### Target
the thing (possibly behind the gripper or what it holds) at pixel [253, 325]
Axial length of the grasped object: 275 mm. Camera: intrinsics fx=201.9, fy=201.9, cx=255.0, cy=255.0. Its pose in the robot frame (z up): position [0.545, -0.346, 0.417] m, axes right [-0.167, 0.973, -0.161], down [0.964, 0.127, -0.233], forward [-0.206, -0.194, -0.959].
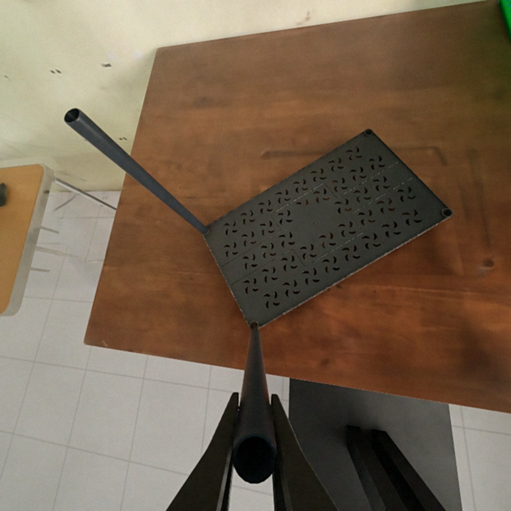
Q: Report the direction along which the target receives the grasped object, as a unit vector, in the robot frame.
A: [0.00, 0.00, -1.00]

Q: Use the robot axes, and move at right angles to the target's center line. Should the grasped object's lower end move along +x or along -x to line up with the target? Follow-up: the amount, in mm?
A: 9.7 mm -x

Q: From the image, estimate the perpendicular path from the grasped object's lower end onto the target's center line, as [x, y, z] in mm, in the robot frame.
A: [-9.7, -4.0, 0.0]

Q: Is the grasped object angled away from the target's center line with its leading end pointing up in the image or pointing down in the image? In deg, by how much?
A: 1 deg up

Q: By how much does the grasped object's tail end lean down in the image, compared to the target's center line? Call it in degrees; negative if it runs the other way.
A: 1

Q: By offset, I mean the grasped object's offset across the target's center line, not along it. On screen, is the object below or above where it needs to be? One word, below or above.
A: below

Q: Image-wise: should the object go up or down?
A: Up

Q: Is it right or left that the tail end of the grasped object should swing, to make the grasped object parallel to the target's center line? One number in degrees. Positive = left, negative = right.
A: 9

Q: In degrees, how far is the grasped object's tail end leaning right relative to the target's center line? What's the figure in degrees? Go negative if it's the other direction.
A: 9
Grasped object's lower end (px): [254, 332]
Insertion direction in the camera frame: [0.16, 0.23, 0.96]
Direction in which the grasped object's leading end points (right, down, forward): [0.00, 0.21, 0.98]

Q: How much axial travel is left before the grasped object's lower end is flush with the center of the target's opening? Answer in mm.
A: Can't tell exactly when looking along the axis: about 0 to 12 mm. A side view would settle it.
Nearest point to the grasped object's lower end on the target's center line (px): [253, 325]
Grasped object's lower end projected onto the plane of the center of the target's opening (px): [255, 332]
